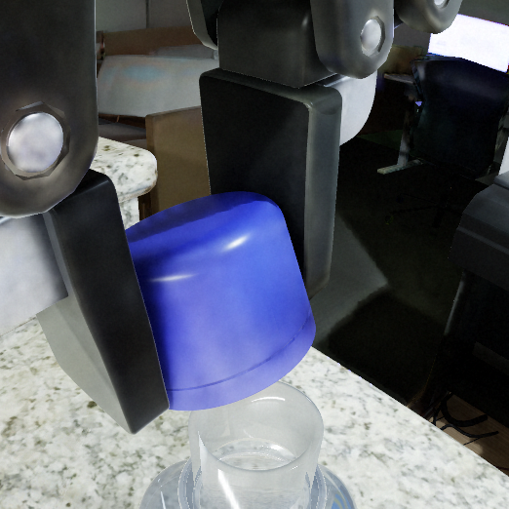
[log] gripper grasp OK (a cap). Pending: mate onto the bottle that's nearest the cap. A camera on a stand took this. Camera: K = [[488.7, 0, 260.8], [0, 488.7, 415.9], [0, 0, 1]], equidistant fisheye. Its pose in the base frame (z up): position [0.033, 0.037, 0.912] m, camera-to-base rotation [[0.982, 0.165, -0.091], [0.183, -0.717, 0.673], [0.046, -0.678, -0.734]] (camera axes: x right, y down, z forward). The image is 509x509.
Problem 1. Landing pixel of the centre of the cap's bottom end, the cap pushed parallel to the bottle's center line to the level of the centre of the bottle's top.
[224, 417]
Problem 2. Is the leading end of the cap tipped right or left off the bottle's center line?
right
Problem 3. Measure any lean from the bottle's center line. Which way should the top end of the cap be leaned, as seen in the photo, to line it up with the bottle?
Right
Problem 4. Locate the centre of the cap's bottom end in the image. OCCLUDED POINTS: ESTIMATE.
[224, 348]
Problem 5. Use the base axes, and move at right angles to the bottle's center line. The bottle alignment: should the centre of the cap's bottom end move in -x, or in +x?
+x
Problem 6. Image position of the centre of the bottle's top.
[256, 422]
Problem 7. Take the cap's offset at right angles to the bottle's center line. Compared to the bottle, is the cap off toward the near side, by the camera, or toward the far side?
Toward the far side, 1.1 mm.
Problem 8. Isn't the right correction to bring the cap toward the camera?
Yes
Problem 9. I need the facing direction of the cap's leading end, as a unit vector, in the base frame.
[0.34, -0.05, -0.94]
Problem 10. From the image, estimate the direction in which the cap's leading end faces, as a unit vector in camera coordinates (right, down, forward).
[0.28, 0.73, 0.63]
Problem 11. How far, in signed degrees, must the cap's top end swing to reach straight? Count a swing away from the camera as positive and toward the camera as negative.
-7°
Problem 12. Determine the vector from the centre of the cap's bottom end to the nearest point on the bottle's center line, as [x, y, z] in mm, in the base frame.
[6.0, 0.1, 0.0]
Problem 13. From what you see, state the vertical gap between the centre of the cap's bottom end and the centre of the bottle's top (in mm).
16.7
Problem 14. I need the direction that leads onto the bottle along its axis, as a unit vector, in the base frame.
[0.00, 0.00, -1.00]
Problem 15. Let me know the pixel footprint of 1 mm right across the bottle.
5.4
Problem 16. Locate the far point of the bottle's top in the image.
[255, 376]
